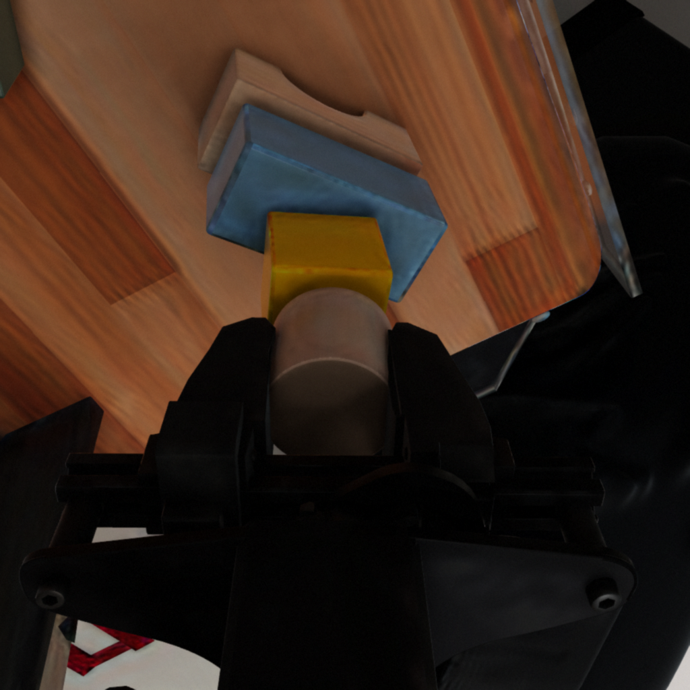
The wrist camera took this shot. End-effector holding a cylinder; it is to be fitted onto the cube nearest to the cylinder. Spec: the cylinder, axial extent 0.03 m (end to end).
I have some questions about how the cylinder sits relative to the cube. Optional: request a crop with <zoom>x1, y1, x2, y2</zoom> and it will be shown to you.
<zoom>190, 220, 470, 500</zoom>
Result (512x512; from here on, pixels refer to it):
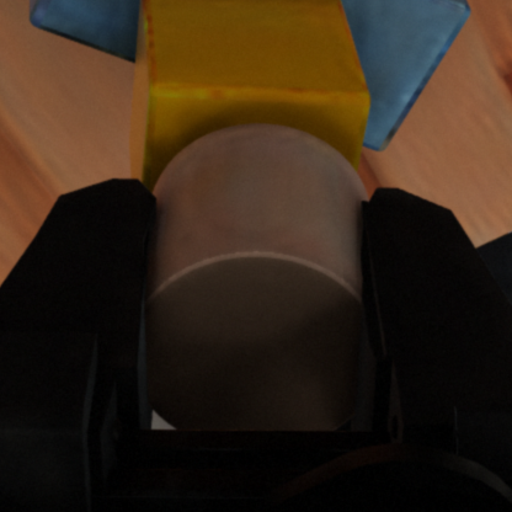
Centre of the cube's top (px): (251, 181)
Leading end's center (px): (260, 217)
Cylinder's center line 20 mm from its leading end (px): (259, 307)
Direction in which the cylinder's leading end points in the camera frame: [-0.01, -0.55, 0.84]
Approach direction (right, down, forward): [-0.12, -0.60, 0.79]
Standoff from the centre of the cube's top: 8.1 mm
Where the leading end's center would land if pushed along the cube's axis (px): (253, 181)
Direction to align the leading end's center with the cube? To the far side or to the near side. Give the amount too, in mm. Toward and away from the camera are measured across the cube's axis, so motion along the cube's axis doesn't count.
0.2 mm to the near side
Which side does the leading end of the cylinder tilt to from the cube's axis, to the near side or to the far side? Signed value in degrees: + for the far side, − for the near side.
5
